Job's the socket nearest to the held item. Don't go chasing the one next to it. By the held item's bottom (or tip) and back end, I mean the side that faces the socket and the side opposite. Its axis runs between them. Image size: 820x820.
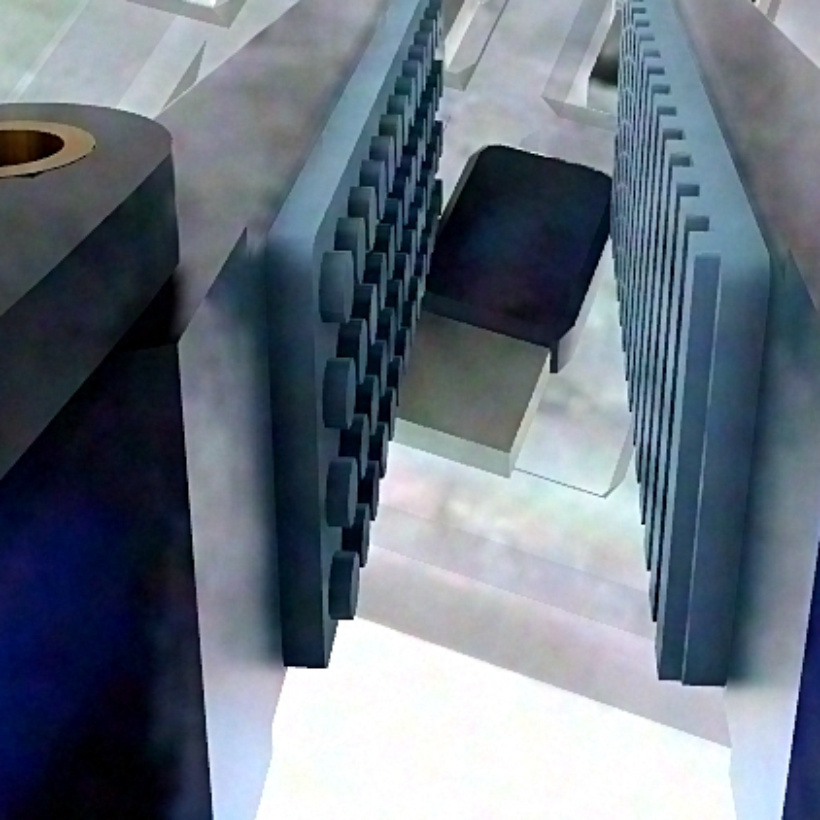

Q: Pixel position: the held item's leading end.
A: [500, 322]
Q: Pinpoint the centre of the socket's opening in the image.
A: [568, 295]
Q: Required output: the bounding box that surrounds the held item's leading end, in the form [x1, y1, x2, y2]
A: [380, 187, 618, 485]
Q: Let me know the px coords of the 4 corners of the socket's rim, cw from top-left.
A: [528, 125], [722, 178], [617, 499], [394, 427]
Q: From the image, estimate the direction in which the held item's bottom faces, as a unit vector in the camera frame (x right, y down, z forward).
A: [0.00, 0.59, 0.81]
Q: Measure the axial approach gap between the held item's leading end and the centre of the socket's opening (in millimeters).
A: 1
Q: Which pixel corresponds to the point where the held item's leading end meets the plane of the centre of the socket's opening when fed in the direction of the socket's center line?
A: [500, 329]
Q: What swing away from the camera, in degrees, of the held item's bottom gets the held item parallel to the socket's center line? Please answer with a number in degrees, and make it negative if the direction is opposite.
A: 2
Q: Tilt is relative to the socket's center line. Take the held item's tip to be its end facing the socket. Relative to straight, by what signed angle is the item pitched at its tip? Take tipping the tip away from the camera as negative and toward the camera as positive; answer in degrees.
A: +2°
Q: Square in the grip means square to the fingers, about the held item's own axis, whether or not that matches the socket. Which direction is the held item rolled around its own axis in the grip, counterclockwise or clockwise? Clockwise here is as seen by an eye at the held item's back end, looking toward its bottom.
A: clockwise
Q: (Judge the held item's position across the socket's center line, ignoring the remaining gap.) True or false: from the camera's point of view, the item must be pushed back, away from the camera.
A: True
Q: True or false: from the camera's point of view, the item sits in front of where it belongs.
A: True
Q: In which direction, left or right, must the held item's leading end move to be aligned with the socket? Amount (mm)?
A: 6 mm right
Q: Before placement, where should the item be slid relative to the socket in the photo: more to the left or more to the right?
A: It should be slid more to the right.
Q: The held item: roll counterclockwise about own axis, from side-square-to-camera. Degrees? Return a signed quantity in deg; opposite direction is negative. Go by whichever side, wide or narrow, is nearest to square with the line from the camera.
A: -21
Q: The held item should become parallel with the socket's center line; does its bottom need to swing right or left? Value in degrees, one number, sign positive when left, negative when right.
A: 0
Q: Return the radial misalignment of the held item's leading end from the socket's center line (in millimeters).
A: 7
